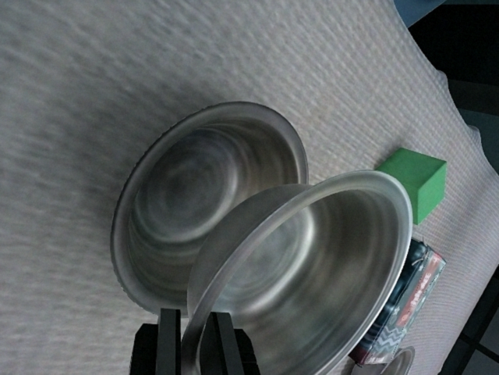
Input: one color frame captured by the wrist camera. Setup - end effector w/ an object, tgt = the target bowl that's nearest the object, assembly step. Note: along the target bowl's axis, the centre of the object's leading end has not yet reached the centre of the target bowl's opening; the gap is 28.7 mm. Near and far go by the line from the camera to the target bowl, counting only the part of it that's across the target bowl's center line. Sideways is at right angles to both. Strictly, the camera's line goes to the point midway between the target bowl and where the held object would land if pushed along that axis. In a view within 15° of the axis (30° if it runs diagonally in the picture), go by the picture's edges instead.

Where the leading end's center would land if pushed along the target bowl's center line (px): (225, 229)
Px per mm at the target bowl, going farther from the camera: 1.2
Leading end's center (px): (256, 253)
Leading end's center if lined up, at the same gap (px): (258, 240)
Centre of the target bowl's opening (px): (226, 217)
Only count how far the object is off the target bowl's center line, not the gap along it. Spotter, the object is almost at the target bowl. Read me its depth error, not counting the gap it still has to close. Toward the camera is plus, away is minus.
-5.1 mm
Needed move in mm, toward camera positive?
5.1 mm
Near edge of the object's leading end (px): (217, 225)
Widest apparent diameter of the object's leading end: 136 px
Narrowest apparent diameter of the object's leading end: 84 px
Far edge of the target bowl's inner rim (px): (275, 255)
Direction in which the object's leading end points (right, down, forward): [-0.56, -0.42, 0.71]
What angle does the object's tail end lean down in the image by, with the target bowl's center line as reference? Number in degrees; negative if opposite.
5
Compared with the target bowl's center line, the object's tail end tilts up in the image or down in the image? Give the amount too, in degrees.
Down, 5°
